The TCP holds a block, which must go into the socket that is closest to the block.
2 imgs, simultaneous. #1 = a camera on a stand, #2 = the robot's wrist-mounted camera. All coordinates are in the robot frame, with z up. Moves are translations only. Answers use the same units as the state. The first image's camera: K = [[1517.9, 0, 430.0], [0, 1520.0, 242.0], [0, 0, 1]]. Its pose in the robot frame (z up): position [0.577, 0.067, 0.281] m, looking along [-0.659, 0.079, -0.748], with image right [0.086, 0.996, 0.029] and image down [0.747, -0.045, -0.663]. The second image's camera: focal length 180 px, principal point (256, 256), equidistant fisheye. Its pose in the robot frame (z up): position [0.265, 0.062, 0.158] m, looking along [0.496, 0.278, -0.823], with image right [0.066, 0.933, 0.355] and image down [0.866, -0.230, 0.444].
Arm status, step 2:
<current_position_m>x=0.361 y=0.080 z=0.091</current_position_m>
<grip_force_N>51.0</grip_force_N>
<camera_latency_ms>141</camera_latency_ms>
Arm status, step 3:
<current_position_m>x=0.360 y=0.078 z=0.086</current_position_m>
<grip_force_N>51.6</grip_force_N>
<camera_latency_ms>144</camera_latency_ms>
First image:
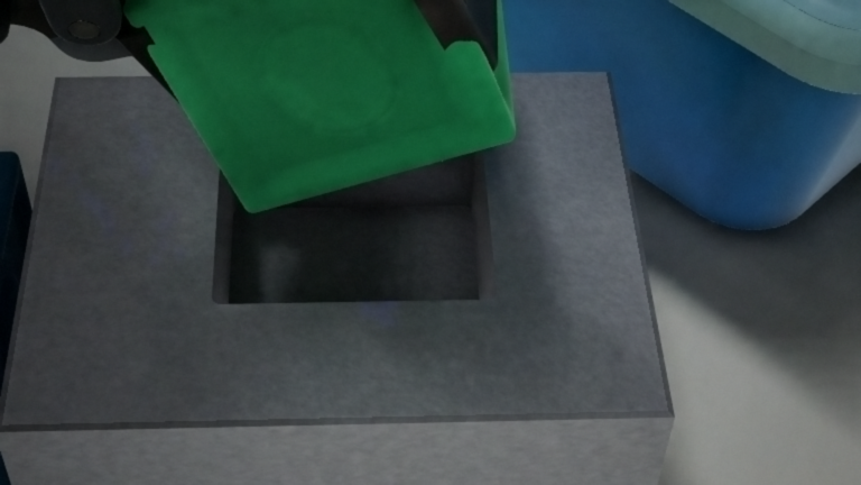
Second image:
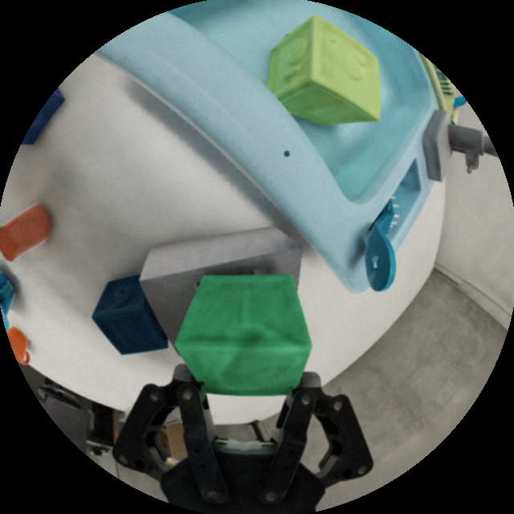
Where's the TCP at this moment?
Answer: x=0.360 y=0.078 z=0.086
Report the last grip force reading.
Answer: 51.6 N
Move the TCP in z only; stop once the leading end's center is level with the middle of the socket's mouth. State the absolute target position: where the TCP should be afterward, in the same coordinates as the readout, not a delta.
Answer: x=0.360 y=0.078 z=0.067
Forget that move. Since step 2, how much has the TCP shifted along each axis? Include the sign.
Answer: x=-0.001 y=-0.002 z=-0.005
